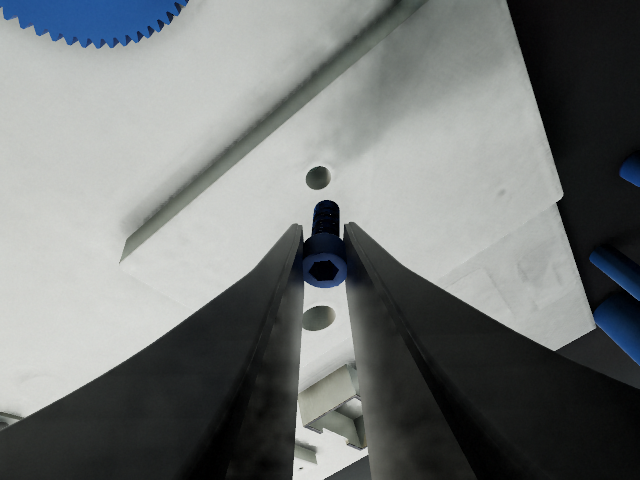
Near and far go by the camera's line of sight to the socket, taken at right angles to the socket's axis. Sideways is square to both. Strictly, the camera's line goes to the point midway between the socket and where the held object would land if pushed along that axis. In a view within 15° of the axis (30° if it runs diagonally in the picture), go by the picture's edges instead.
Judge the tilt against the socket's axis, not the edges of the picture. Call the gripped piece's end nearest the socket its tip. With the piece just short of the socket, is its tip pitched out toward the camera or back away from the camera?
Back away from the camera
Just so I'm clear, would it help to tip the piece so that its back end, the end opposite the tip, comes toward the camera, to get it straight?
No
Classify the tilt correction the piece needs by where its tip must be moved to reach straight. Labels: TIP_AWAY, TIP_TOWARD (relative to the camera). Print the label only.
TIP_TOWARD
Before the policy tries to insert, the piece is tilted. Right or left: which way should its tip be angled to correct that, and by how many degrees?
Left, 14 degrees
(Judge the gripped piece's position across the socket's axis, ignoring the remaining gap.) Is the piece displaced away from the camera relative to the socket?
Yes
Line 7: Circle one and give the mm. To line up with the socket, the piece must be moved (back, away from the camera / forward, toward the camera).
Forward, toward the camera, 1.8 mm
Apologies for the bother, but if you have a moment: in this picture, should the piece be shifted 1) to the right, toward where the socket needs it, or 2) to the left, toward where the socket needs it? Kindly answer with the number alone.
1
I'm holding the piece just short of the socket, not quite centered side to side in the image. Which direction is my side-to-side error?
Leftward.
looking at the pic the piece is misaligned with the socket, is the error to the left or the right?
to the left
